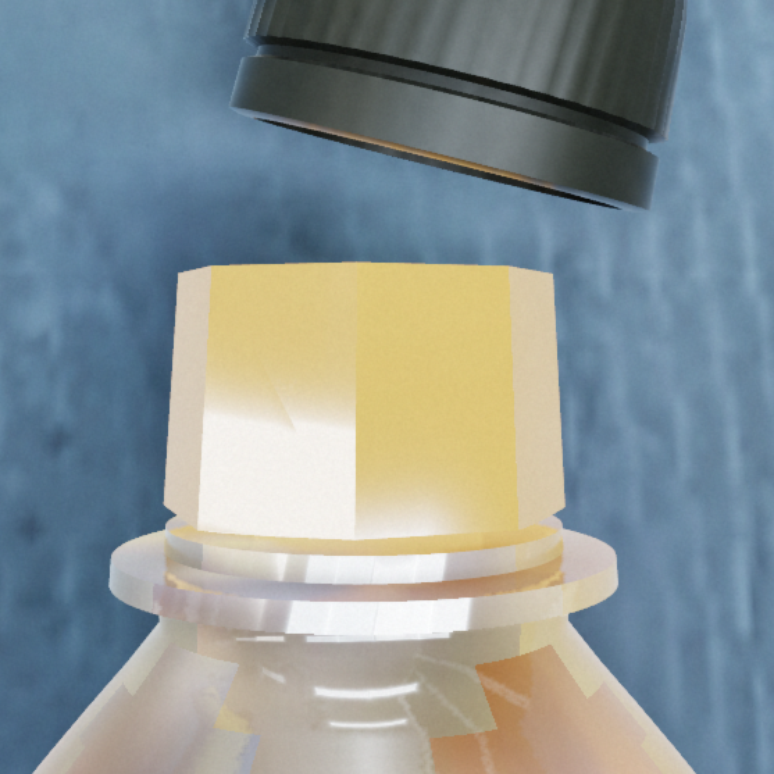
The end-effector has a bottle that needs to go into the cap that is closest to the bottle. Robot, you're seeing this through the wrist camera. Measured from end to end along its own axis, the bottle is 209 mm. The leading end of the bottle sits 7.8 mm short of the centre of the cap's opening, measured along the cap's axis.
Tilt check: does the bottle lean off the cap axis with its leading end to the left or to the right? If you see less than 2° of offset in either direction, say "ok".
left

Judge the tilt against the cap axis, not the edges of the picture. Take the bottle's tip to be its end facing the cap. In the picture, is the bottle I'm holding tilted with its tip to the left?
Yes

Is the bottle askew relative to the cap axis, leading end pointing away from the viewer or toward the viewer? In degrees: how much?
7° away

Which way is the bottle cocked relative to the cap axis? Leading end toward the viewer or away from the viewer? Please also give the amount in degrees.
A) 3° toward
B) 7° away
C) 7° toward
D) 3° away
B

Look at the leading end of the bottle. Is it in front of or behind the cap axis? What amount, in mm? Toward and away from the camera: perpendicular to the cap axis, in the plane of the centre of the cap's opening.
Can't tell exactly from this view: somewhere between 14.0 mm in front and 0.0 mm. A closer look or another angle would help.

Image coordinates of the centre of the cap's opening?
x=434, y=162

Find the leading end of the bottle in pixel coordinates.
x=364, y=272

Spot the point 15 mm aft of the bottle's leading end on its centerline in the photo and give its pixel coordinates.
x=364, y=536

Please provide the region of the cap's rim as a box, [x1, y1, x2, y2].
[254, 116, 623, 208]

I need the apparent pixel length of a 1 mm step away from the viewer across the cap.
0.4

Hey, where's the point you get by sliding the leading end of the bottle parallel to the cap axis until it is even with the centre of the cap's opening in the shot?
x=392, y=151
